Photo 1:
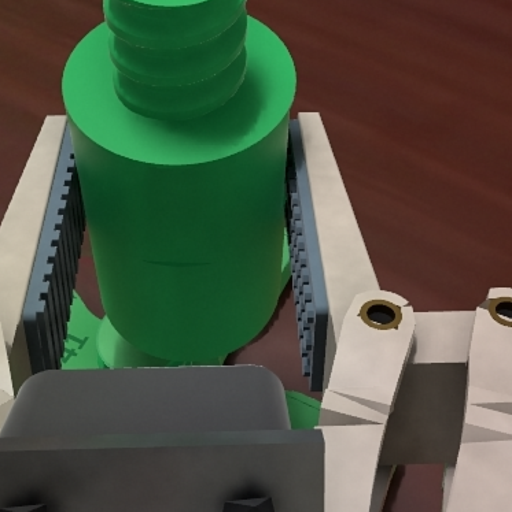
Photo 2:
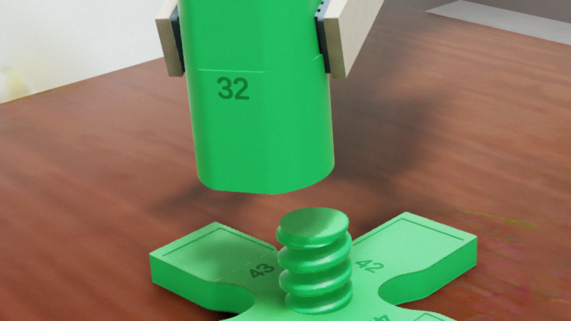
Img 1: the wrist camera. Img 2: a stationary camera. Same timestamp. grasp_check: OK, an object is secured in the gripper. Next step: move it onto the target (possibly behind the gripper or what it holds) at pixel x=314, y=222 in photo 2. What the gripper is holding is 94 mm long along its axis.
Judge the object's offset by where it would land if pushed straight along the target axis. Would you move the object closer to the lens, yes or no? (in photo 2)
Yes
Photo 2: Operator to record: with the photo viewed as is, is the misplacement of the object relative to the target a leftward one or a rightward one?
Leftward
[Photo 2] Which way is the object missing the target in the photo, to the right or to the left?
It's missing it to the left.
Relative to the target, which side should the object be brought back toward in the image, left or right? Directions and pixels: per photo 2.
Right
